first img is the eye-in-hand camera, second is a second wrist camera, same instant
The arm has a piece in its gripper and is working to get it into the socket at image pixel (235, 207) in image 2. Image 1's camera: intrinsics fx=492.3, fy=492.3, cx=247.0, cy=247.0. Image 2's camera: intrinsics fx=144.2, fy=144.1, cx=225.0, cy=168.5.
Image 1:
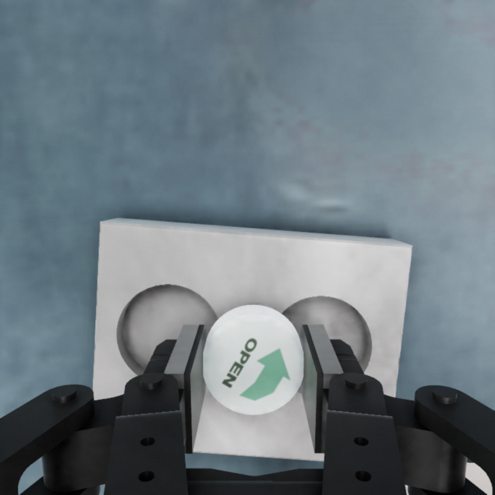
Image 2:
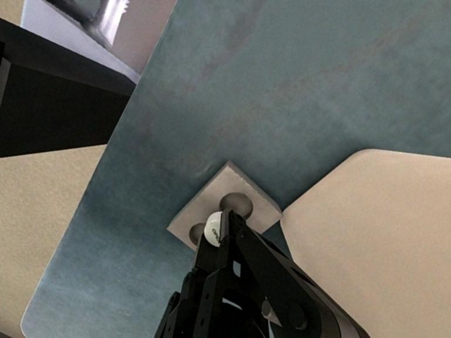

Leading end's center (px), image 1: (253, 352)
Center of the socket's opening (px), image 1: (320, 346)
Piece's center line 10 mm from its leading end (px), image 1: (253, 362)
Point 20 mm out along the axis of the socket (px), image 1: (330, 367)
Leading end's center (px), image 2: (222, 225)
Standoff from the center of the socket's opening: 5 mm
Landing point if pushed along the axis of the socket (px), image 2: (222, 222)
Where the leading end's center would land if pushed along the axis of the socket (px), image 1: (252, 347)
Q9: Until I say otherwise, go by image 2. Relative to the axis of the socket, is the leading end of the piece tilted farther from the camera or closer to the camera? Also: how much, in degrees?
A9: 0 degrees
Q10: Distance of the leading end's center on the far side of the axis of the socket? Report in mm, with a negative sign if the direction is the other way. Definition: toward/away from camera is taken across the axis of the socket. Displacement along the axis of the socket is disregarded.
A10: +19
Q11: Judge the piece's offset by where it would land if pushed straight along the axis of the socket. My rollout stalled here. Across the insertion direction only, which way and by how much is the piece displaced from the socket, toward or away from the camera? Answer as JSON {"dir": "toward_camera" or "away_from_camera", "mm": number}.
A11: {"dir": "away_from_camera", "mm": 19}
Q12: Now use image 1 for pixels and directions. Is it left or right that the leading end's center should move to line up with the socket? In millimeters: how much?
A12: Right, 22 mm
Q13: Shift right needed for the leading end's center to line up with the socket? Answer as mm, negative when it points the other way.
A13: +22
